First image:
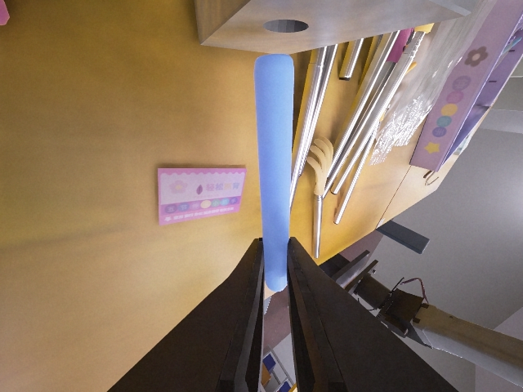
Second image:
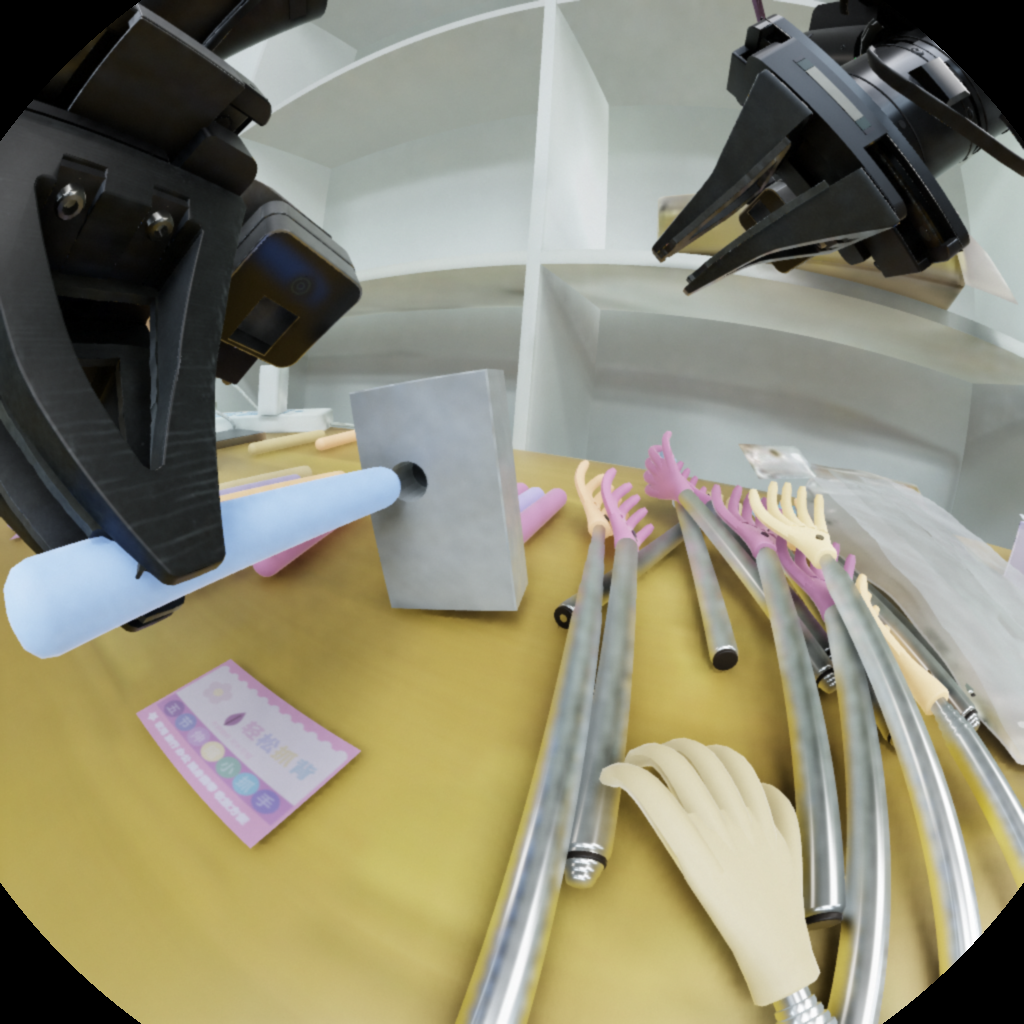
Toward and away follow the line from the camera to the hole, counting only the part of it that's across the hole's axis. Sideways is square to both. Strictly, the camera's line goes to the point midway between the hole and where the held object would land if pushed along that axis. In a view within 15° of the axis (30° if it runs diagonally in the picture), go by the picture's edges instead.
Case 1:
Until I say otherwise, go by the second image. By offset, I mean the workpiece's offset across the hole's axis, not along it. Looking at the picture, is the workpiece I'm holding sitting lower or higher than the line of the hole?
higher

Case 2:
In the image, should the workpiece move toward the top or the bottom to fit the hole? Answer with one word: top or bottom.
bottom

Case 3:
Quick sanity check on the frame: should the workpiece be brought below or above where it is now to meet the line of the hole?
Below

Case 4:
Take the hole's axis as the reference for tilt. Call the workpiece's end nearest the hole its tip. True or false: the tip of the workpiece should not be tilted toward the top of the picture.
False

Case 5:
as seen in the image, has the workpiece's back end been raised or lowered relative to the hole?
it's been raised.

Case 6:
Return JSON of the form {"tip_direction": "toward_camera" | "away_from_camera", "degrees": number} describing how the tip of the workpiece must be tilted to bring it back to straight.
{"tip_direction": "toward_camera", "degrees": 4}

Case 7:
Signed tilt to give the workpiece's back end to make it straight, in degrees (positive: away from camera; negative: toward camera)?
+4°

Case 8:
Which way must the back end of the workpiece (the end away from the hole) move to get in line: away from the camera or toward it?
Away from the camera

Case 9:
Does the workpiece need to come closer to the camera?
Yes.
